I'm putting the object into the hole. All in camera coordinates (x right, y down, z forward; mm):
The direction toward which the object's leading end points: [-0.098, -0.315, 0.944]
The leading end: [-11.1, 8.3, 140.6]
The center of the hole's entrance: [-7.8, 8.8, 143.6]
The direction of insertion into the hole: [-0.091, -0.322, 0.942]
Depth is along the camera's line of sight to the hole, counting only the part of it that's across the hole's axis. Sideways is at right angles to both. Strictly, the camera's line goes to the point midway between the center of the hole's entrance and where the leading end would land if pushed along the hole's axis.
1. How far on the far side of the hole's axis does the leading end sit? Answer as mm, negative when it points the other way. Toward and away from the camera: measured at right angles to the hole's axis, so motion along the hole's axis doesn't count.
-1.6
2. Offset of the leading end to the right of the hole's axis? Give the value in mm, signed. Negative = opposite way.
-3.4
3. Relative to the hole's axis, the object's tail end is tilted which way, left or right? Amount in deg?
0 degrees
